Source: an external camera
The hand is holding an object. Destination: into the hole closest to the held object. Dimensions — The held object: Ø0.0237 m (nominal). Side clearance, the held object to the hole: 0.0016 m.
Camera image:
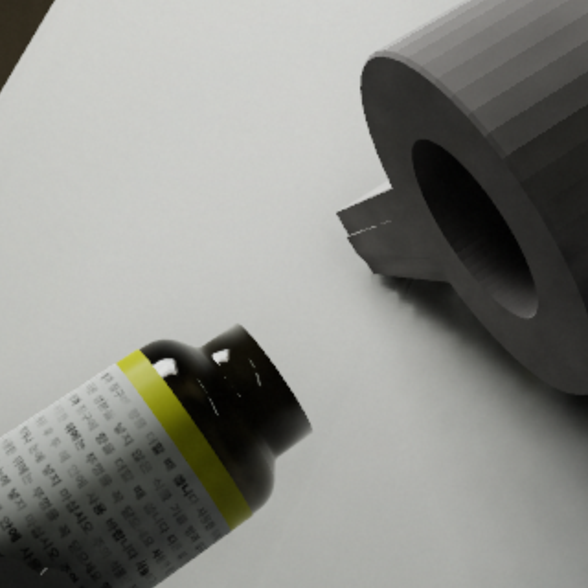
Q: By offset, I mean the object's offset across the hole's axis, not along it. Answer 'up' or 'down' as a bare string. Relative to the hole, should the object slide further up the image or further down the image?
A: up
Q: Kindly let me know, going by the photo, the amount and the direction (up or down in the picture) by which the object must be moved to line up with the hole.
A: Up, 2 mm
